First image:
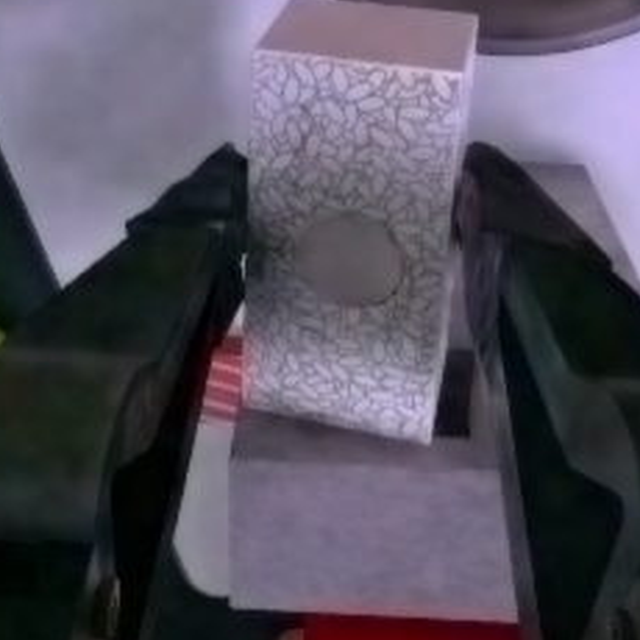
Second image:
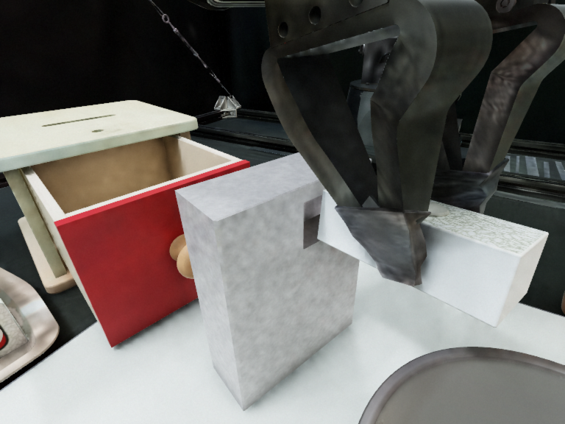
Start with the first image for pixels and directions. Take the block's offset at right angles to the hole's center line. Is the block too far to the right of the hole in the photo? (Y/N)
N
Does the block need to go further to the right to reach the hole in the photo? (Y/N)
Y
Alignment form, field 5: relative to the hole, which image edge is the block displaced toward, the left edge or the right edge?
Left edge
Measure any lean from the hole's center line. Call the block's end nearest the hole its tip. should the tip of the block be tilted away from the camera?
no
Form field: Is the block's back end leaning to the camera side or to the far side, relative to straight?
The back end leans 5° to the camera side.
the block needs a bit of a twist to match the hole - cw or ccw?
ccw
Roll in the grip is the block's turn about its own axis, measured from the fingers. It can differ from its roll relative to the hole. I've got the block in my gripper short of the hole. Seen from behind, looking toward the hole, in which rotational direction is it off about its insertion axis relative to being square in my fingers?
Clockwise
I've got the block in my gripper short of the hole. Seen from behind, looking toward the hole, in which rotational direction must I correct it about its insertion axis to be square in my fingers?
Counter-clockwise
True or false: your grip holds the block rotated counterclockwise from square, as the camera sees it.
False
